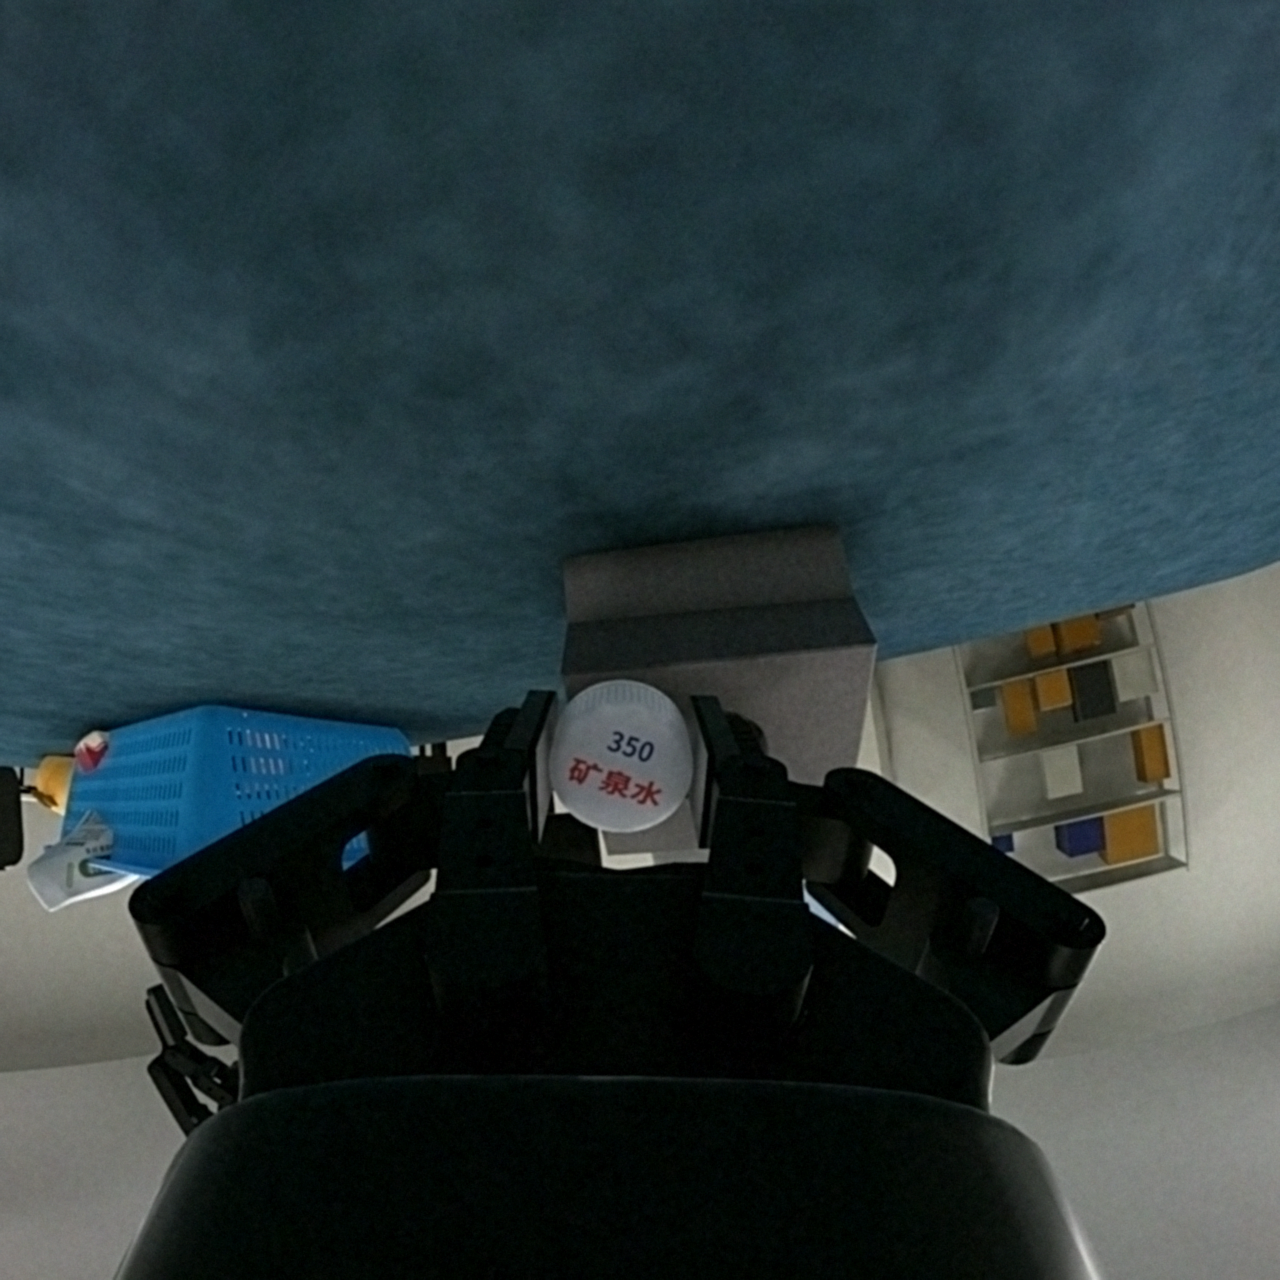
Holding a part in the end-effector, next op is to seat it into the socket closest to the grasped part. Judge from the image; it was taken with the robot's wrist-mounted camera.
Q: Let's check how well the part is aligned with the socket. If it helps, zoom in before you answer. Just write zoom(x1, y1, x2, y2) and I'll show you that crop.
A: zoom(360, 440, 880, 960)
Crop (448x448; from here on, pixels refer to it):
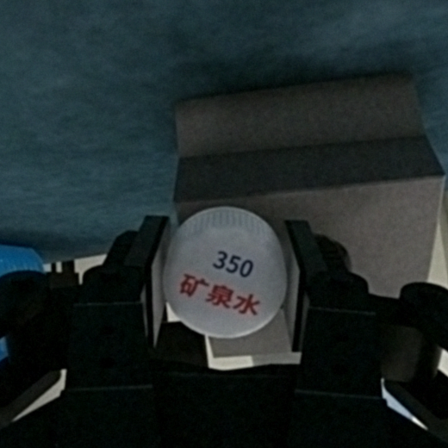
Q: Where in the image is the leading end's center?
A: (225, 261)
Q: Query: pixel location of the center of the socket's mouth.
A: (295, 273)
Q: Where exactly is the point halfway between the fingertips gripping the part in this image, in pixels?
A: (225, 257)
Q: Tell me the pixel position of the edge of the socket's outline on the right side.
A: (352, 269)
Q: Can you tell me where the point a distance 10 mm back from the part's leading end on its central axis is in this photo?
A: (225, 275)
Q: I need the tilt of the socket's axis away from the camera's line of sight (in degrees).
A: 47.6
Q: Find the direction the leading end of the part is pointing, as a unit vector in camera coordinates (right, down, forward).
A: [-0.02, -0.22, 0.98]
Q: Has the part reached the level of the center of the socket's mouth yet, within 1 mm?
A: no
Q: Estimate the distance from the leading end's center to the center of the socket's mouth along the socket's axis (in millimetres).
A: 16
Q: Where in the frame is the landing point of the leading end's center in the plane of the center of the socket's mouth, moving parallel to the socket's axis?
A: (225, 224)
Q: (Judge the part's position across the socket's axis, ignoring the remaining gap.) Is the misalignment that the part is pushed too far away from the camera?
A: No
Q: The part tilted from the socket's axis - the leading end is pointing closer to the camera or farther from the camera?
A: farther
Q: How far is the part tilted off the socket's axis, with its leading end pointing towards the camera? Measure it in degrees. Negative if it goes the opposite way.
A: -23.7
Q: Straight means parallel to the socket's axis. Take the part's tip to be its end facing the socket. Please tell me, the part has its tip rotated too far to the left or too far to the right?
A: Too far to the left.
